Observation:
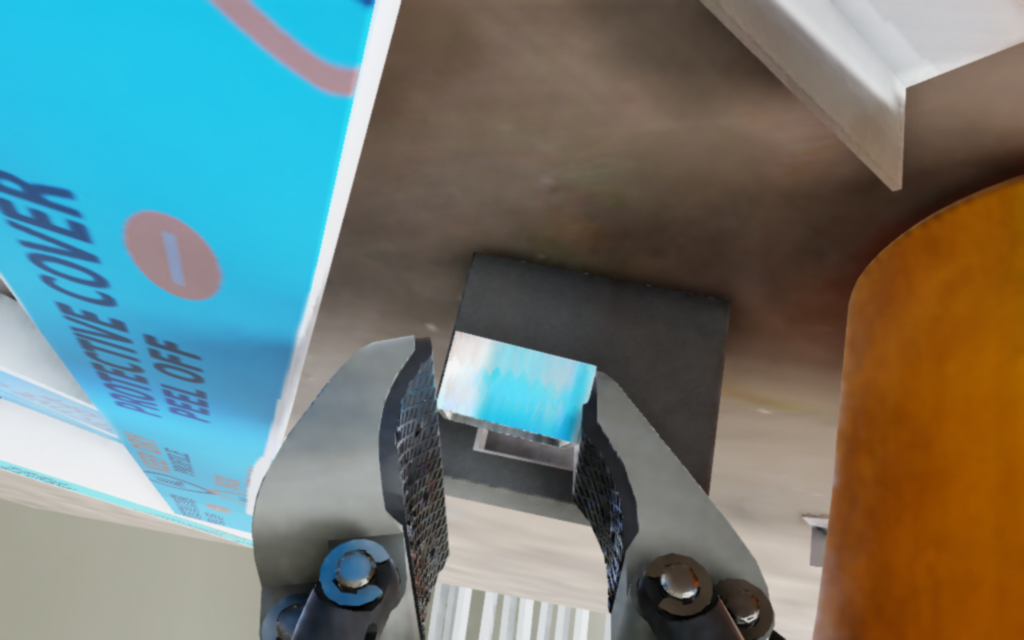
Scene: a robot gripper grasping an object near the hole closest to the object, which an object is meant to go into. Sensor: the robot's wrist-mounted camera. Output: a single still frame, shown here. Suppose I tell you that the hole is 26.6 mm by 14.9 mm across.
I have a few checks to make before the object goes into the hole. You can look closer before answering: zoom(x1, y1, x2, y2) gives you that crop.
zoom(380, 300, 680, 600)
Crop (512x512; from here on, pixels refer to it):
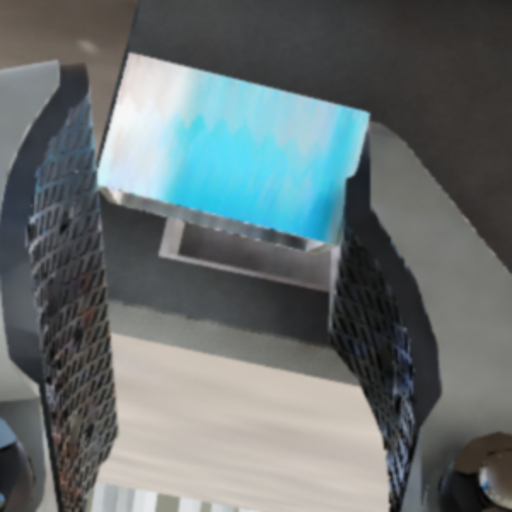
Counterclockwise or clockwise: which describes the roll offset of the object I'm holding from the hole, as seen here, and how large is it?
Clockwise, 2°.
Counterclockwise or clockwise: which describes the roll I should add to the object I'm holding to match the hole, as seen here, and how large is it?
Counterclockwise, 2°.
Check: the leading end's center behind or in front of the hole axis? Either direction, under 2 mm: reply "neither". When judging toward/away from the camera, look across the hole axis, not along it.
neither
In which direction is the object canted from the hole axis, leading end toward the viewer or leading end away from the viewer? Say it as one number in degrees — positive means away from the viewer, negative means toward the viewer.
12
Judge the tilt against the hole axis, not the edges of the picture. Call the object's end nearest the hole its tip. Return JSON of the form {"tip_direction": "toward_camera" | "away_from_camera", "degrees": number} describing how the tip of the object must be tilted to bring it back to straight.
{"tip_direction": "toward_camera", "degrees": 12}
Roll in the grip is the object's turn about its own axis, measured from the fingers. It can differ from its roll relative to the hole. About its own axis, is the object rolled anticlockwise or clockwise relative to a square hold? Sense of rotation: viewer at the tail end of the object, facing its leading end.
clockwise
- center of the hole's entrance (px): x=280, y=219
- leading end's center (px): x=226, y=172
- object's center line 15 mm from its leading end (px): x=228, y=159
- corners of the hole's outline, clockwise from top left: x=192, y=145, x=390, y=186, x=371, y=296, x=167, y=253
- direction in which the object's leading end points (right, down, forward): [-0.01, 0.19, 0.98]
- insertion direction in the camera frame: [-0.01, 0.40, 0.92]
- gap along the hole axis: 1.72 cm
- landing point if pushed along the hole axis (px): x=225, y=212
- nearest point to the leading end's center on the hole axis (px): x=286, y=179
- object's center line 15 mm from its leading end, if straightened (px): x=227, y=130
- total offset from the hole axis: 0.72 cm
